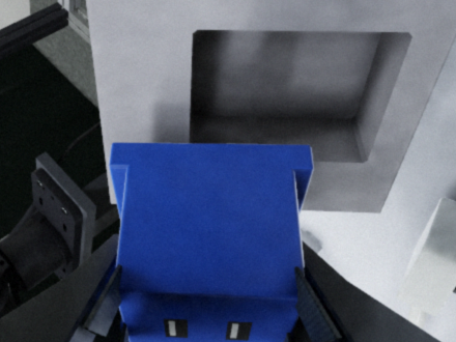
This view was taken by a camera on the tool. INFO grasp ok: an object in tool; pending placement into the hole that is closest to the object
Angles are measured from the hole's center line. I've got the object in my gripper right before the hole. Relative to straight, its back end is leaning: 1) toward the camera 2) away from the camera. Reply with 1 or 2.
2
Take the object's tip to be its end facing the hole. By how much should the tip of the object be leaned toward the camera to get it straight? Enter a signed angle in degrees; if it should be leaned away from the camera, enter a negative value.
-8°
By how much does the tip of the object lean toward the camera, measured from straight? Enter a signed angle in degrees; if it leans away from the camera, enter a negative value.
8°
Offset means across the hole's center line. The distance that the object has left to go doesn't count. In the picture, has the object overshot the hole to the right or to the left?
It has overshot to the left.
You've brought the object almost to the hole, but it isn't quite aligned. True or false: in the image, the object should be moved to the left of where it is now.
False
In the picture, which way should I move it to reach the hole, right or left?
right
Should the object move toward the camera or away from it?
toward
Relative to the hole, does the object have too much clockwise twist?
No.
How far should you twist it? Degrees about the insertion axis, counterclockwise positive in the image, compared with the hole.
-2
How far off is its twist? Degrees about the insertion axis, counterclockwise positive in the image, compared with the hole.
+2
